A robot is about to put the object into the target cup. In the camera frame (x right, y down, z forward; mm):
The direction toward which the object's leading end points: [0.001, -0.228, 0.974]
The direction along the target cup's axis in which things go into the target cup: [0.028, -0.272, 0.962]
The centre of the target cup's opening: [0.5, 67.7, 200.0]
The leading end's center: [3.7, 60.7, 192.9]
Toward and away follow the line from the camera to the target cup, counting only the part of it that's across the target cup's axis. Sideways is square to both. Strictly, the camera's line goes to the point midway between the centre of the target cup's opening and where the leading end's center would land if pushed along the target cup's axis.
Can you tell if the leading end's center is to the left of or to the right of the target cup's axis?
Right
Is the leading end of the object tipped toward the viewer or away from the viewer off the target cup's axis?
Away
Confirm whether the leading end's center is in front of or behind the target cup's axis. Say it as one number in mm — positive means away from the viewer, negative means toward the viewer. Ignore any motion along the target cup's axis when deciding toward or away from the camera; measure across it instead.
-8.7
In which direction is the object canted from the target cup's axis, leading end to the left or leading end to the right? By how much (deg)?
1° left
